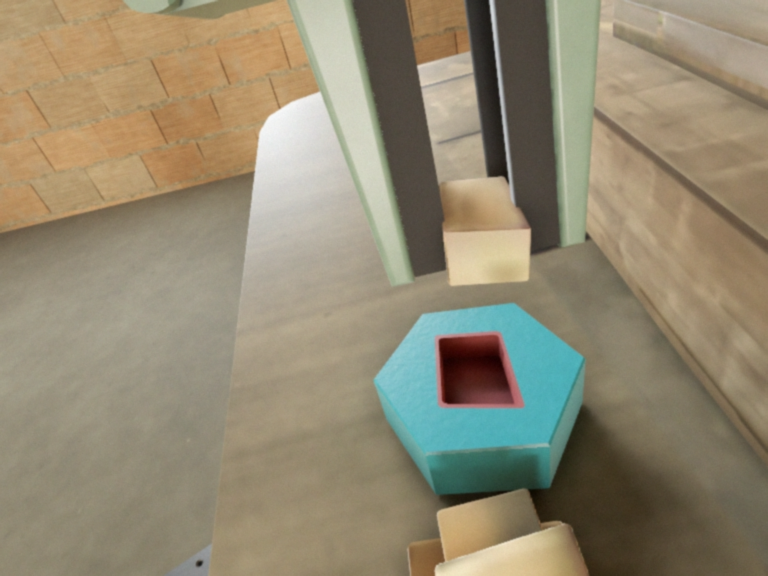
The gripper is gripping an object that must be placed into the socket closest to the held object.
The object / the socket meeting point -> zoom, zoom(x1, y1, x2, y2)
zoom(380, 110, 720, 450)
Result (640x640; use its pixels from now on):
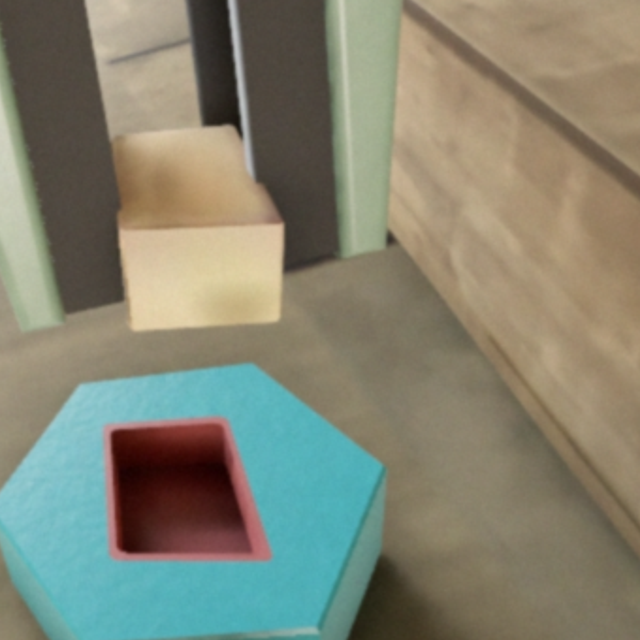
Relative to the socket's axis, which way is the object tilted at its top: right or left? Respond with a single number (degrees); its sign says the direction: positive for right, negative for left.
-0.4
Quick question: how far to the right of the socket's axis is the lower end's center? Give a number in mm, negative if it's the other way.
4.3
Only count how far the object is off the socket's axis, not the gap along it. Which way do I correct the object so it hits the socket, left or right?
left
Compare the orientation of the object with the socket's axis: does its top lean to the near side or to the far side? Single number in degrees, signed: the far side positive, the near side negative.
0.5
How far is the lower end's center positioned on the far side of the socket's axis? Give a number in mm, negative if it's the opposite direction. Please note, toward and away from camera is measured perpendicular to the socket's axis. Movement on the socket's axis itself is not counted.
4.0
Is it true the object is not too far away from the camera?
No
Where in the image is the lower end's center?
[193, 273]
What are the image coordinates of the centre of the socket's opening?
[179, 485]
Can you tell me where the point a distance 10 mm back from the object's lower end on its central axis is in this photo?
[185, 193]
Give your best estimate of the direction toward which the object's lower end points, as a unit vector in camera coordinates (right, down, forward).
[0.21, 0.77, 0.61]
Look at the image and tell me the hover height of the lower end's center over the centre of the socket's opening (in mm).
29.3
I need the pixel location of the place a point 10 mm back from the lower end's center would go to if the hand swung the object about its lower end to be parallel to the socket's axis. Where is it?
[185, 193]
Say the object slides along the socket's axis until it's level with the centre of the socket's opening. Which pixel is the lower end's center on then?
[211, 459]
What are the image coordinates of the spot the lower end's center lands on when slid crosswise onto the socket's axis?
[155, 301]
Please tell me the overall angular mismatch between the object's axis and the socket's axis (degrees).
0.6
